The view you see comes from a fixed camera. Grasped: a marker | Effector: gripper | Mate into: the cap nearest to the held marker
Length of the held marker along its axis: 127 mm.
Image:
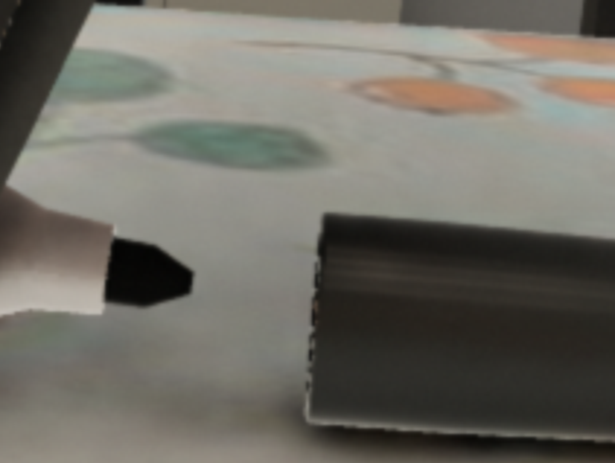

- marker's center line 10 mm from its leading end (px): (51, 260)
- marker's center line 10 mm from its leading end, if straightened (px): (51, 272)
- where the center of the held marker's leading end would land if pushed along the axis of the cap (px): (315, 292)
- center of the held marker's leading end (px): (192, 283)
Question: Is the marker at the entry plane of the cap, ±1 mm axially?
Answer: no
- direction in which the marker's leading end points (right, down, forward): [0.98, 0.16, 0.09]
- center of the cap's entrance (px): (313, 317)
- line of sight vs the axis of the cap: 88.8 deg
